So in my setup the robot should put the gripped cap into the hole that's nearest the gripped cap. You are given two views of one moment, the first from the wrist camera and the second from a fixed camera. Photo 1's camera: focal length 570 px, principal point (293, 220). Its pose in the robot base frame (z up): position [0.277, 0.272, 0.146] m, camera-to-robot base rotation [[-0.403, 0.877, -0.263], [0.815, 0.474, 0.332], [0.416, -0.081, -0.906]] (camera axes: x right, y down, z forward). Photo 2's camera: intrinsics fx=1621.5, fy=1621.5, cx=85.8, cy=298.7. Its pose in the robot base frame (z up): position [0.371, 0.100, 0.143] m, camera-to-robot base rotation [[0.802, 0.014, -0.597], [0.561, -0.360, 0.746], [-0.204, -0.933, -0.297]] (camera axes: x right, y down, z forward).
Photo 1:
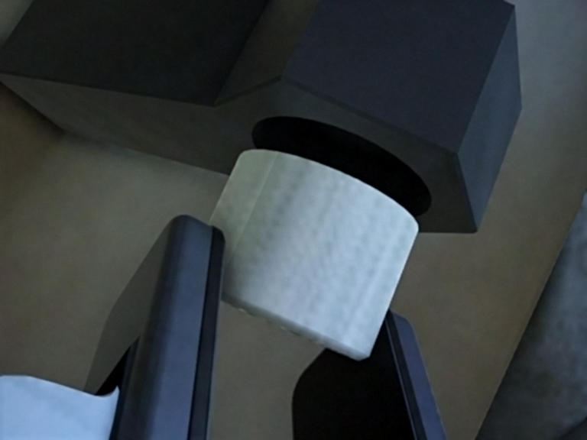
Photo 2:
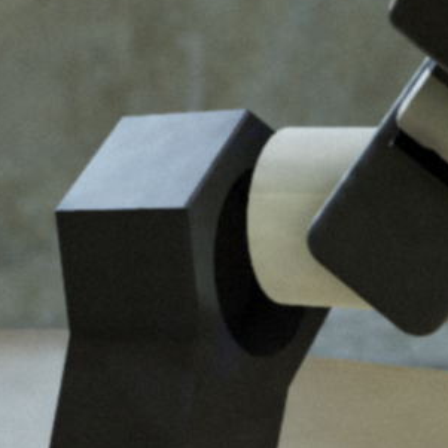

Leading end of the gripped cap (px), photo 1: (326, 196)
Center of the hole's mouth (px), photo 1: (338, 172)
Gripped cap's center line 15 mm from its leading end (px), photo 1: (283, 298)
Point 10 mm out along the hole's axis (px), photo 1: (313, 229)
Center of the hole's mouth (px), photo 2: (265, 260)
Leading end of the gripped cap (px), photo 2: (287, 215)
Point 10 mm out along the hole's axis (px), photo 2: (323, 260)
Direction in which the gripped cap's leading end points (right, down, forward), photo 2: [-0.84, -0.06, 0.54]
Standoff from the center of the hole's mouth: 7 mm
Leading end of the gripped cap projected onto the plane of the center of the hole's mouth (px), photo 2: (244, 216)
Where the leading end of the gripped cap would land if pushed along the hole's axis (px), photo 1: (347, 150)
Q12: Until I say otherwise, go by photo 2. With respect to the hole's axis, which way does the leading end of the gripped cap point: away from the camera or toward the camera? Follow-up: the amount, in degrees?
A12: Toward, 4°
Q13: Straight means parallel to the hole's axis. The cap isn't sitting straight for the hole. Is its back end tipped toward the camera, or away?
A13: Away
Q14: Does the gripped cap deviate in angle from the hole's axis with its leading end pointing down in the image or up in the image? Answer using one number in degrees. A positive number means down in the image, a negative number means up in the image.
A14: -3
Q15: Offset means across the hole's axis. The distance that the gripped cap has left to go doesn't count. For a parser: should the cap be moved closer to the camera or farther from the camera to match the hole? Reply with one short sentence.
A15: It should be moved farther from the camera.
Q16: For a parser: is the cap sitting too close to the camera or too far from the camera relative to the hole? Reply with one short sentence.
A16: It is too close to the camera.
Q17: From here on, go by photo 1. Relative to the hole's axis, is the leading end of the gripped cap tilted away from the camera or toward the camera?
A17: Toward
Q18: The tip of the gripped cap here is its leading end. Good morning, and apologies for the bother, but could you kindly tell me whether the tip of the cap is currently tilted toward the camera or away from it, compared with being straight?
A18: Toward
